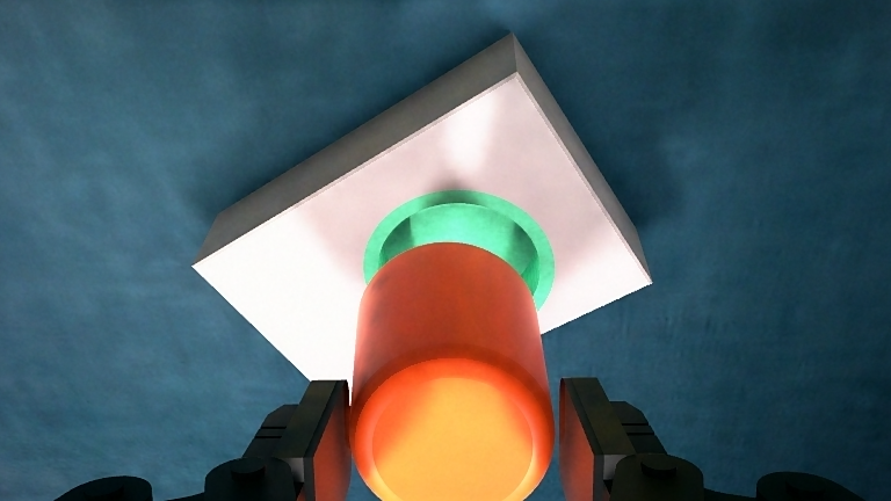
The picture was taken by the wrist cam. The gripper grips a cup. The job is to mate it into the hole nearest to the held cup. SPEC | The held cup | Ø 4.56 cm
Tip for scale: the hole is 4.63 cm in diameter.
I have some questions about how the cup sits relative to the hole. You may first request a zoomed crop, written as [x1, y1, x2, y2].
[150, 1, 650, 501]
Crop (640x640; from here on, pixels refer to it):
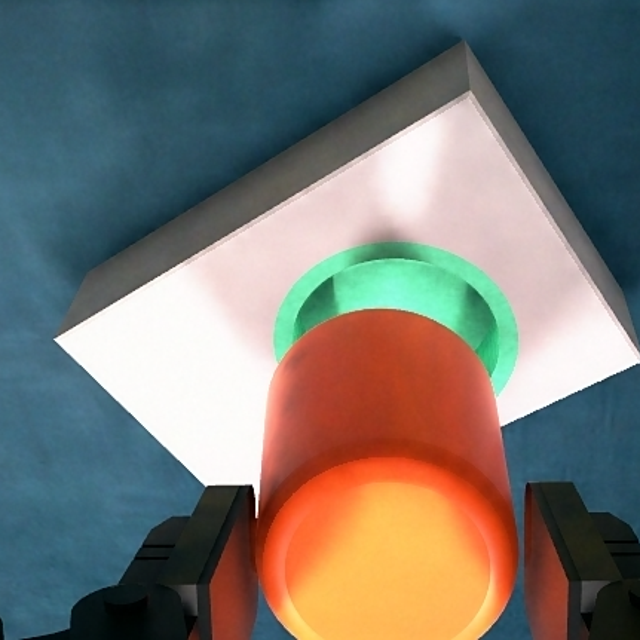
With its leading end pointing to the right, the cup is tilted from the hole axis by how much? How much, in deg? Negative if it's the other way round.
-1
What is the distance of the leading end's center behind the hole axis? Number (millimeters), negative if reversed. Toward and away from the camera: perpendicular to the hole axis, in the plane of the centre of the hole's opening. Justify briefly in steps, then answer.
Leading end at (380, 416), hole at (395, 347)
Gap along the axis ≈ 28.3 mm
Pushed straight in, it lands at (384, 332)
Its miss has a component of 14.3 px toward the viewer
Scale that way ≈ 3.64 px/mm
Offset = 14.3 / 3.64 = 3.9 mm
Answer: -3.9
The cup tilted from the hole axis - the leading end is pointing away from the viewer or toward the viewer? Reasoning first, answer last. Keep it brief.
If it were straight, the cup would be seen about 41° from end-on
It's seen about 25° from end-on
Its back end leans 41 - 25 = 16° toward the viewer, so its leading end points away from the viewer
Answer: away
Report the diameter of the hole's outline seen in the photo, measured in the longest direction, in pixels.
208
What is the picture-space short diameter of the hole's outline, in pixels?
166
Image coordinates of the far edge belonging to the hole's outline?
(392, 426)
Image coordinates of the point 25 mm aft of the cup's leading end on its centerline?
(379, 477)
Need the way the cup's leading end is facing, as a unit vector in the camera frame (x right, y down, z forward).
[0.01, -0.34, 0.94]
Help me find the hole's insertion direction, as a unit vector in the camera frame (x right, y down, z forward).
[0.03, -0.57, 0.82]
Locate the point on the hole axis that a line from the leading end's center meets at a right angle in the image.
(393, 431)
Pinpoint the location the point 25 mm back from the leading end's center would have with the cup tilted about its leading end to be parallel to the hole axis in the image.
(376, 508)
